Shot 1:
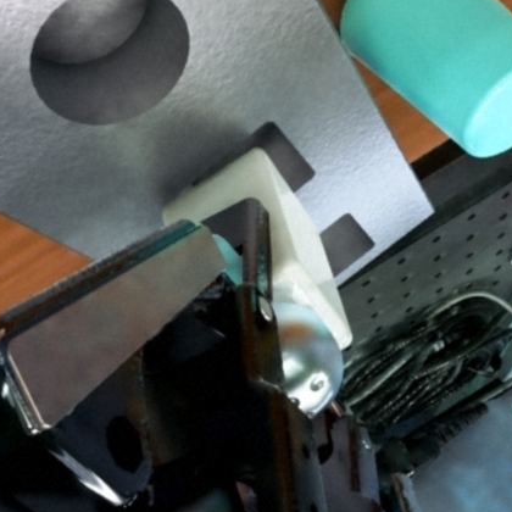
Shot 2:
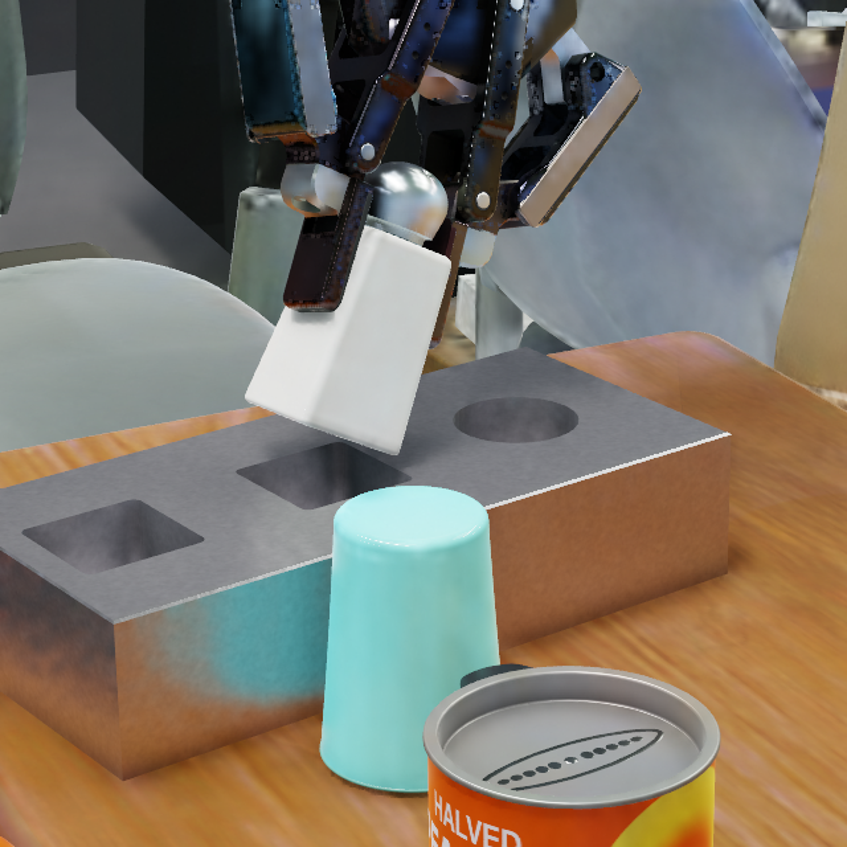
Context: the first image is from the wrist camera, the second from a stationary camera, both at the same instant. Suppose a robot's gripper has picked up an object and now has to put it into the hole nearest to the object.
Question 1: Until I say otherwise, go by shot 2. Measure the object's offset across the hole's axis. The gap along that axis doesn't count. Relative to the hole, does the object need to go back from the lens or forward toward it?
Forward toward the lens, 8 mm.
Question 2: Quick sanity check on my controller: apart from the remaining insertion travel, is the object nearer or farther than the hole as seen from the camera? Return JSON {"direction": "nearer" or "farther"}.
{"direction": "farther"}
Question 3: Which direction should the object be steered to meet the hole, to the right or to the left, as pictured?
It should be steered to the right.
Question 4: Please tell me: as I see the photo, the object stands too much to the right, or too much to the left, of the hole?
Too much to the left
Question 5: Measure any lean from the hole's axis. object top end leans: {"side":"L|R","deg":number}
{"side":"R","deg":21.8}
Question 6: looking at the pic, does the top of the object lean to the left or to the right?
right
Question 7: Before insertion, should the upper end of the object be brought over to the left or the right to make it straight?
left
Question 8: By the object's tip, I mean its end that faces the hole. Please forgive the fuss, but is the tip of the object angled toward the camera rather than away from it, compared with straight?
Yes
